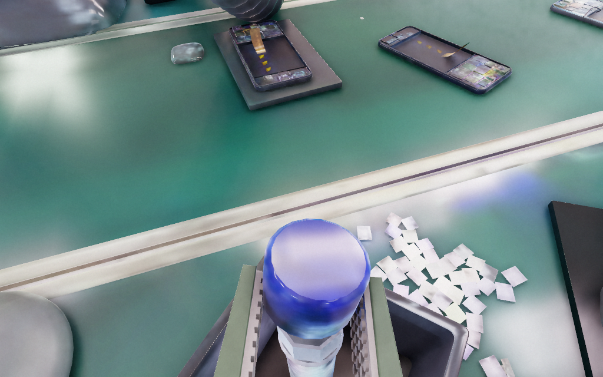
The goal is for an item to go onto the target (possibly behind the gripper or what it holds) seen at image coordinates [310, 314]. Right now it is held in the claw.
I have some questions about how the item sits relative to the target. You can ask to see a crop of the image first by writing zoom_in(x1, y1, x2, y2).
zoom_in(220, 167, 430, 377)
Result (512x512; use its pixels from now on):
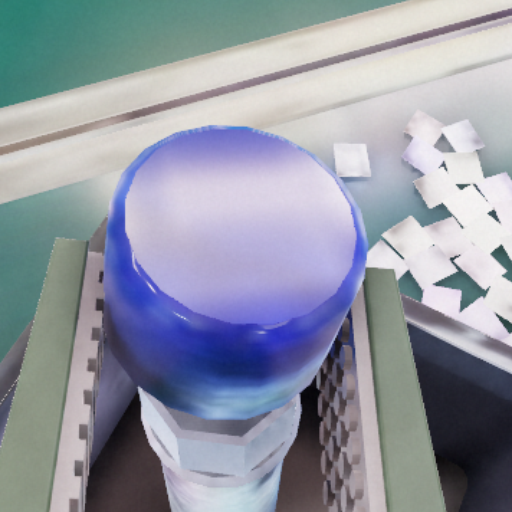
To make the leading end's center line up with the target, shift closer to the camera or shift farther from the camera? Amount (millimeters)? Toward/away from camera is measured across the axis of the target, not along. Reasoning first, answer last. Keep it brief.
Leading end at (217, 303), target at (219, 360)
Gap along the axis ≈ 26.8 mm
Pushed straight on, it lands at (218, 371)
Its miss has a component of 10.9 px closer to the camera
Scale that way ≈ 5.82 px/mm
Offset = 10.9 / 5.82 = 1.9 mm
Final answer: 1.9 mm farther
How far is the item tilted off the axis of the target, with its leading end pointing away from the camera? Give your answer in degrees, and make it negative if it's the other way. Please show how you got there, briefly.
Leading end at (217, 303)
20 mm back along its center line: (239, 224)
If it were straight, that would be at (215, 236)
The difference has a component of 12.9 px farther from the camera
At about 6.87 px/mm, that's 12.9 / 6.87 = 1.9 mm
Its rear end leans asin(1.9 / 20) = 5° that way, so its leading end points closer to the camera
Final answer: -5
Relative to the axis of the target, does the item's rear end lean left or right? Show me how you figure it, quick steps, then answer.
Leading end at (217, 303)
20 mm back along its center line: (239, 224)
If it were straight, that would be at (215, 236)
The difference has a component of 24.1 px right
At about 7.69 px/mm, that's 24.1 / 7.69 = 3.1 mm
Its rear end leans asin(3.1 / 20) = 9° that way, so its leading end points left
Final answer: Right
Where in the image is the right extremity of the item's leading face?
(331, 310)
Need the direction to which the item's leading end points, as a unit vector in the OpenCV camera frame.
[-0.13, 0.71, 0.69]
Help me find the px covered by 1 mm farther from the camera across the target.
5.8
